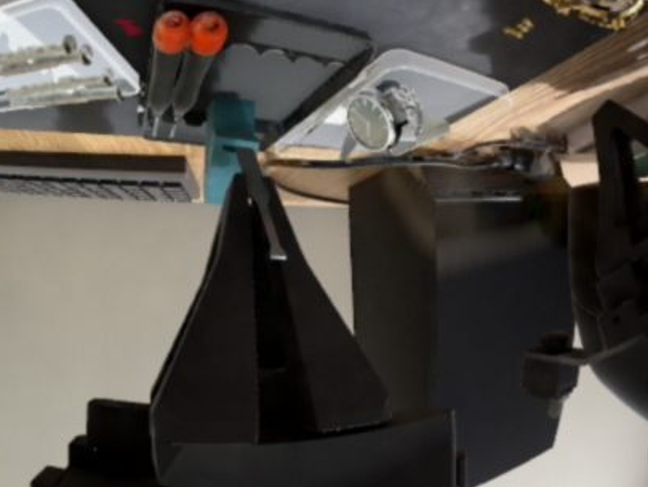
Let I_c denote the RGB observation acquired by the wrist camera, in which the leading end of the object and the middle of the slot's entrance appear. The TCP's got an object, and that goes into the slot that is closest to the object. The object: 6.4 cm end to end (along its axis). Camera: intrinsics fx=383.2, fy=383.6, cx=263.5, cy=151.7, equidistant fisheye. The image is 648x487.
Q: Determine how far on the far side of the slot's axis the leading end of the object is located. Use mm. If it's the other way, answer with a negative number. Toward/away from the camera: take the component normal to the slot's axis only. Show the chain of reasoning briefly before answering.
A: Leading end at (244, 148), slot at (232, 149)
Gap along the axis ≈ 14.9 mm
Pushed straight in, it lands at (239, 138)
Its miss has a component of 7.7 px closer to the camera
Scale that way ≈ 2.34 px/mm
Offset = 7.7 / 2.34 = 3.3 mm
=> -3.3
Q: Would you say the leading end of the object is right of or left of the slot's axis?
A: right
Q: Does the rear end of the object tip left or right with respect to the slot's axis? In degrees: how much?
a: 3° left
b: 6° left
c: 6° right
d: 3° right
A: a
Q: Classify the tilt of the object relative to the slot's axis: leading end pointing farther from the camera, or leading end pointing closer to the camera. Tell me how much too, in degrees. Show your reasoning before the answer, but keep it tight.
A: Leading end at (244, 148)
50 mm back along its center line: (267, 224)
If it were straight, that would be at (269, 205)
The difference has a component of 17.1 px farther from the camera
At about 3.46 px/mm, that's 17.1 / 3.46 = 4.9 mm
Its rear end leans asin(4.9 / 50) = 6° that way, so its leading end points closer to the camera
=> 6° closer
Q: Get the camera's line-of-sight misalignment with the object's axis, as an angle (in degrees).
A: 24
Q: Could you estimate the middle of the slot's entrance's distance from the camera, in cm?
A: 15.7 cm
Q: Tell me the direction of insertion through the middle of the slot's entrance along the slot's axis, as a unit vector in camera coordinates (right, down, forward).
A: [-0.18, -0.29, 0.94]
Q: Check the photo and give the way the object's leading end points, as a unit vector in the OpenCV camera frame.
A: [-0.17, -0.40, 0.90]
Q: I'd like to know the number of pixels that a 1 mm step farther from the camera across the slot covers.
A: 2.3
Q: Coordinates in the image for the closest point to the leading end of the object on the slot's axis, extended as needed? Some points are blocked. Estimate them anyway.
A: (236, 160)
